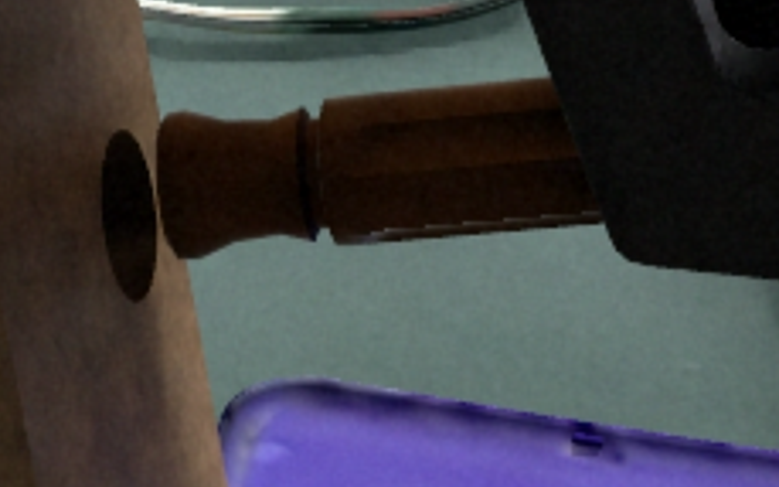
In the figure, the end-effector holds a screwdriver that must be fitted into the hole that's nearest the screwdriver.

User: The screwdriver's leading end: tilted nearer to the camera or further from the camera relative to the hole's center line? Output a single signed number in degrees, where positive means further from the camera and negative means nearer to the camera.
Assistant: -7
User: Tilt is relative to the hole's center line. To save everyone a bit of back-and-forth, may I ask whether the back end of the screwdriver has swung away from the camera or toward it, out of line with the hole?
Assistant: Away
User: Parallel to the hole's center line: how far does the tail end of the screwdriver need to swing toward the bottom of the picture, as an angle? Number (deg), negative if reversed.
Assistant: 0
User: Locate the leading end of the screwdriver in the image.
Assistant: (168, 186)
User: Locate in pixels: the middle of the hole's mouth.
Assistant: (129, 215)
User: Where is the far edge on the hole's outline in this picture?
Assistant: (156, 213)
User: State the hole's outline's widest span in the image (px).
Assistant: 173 px
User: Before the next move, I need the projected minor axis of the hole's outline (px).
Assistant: 54 px
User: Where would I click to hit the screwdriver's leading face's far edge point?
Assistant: (182, 185)
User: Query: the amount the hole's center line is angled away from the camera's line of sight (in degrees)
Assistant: 72°
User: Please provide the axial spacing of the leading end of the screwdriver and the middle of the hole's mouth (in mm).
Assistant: 2.7 mm
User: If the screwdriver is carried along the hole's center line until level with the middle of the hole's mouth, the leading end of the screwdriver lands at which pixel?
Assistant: (127, 190)
